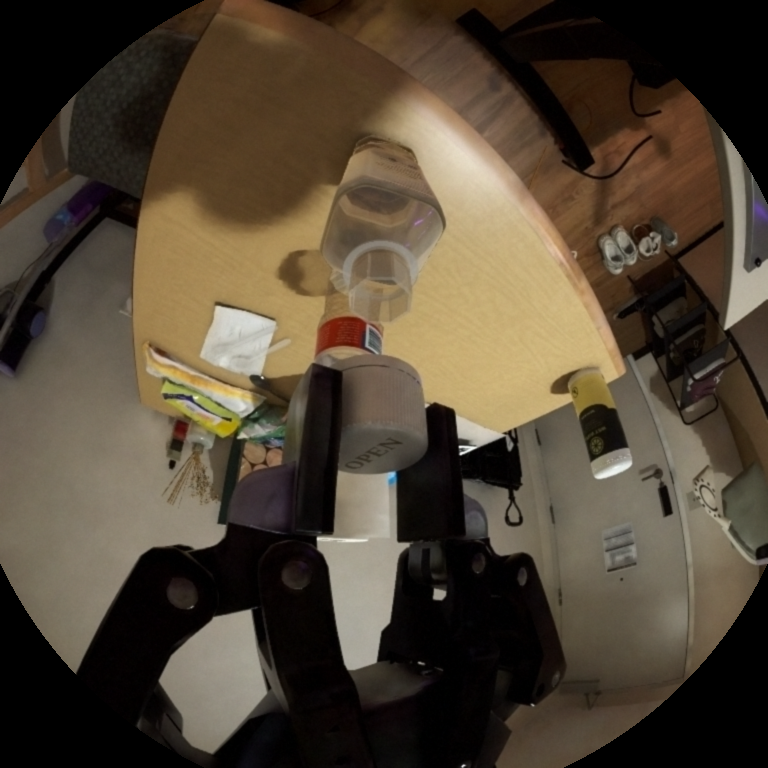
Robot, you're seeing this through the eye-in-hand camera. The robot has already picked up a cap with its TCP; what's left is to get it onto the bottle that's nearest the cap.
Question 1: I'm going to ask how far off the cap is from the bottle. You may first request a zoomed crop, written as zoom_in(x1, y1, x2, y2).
zoom_in(270, 190, 530, 450)
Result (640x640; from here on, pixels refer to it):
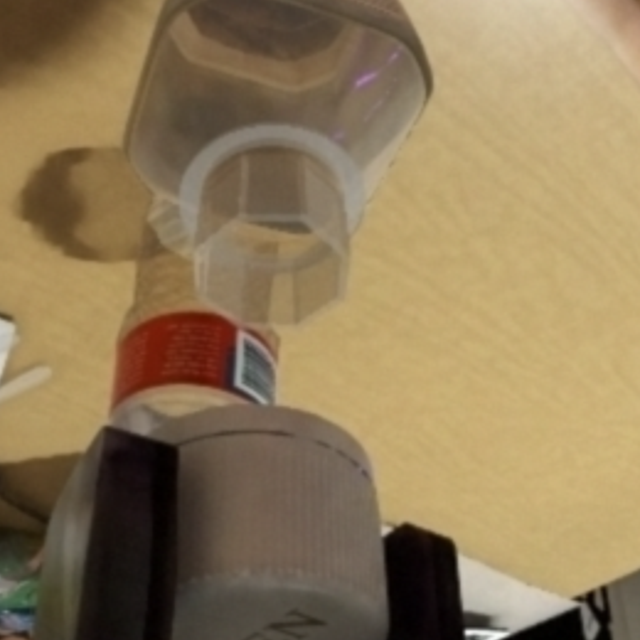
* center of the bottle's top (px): [272, 275]
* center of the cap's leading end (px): [245, 493]
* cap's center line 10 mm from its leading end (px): [247, 563]
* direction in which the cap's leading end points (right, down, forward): [-0.06, -0.78, 0.63]
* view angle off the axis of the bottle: 41°
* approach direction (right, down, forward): [-0.01, -0.84, 0.55]
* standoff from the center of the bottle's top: 40 mm
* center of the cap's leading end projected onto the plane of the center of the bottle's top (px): [251, 272]
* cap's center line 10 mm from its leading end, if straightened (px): [244, 567]
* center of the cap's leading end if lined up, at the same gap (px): [272, 495]
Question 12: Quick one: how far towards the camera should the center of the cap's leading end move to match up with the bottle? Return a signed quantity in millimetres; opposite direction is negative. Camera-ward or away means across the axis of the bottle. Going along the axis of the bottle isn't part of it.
-1
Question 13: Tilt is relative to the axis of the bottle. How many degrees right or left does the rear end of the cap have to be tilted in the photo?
3° left.
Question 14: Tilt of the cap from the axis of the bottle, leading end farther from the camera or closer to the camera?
farther
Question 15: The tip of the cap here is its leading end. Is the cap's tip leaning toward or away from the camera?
It's leaning away from the camera.
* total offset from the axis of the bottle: 3 mm
